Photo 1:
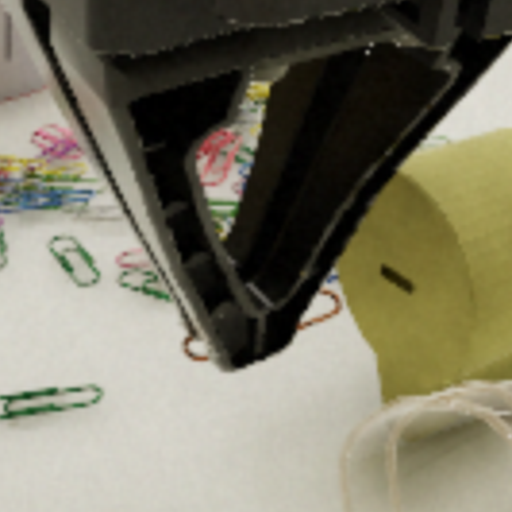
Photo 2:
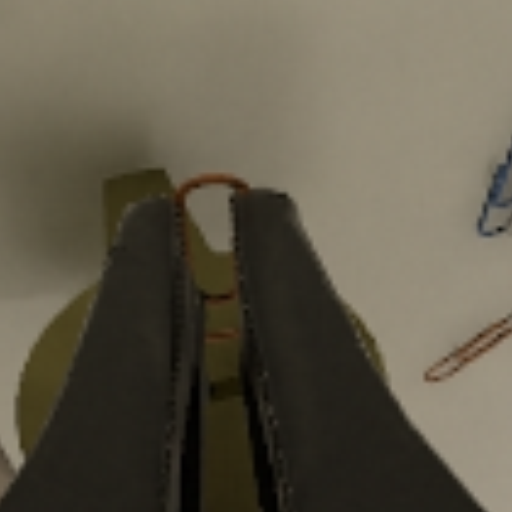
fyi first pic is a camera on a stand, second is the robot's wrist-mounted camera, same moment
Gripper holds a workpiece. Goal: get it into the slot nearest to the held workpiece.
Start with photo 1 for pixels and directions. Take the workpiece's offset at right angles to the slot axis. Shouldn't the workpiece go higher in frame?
No
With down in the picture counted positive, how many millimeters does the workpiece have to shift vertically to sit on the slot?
1 mm
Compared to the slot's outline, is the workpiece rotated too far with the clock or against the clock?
with
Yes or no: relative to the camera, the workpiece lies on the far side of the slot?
Yes
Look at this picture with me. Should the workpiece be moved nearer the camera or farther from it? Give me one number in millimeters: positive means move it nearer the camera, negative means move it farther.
+3 mm
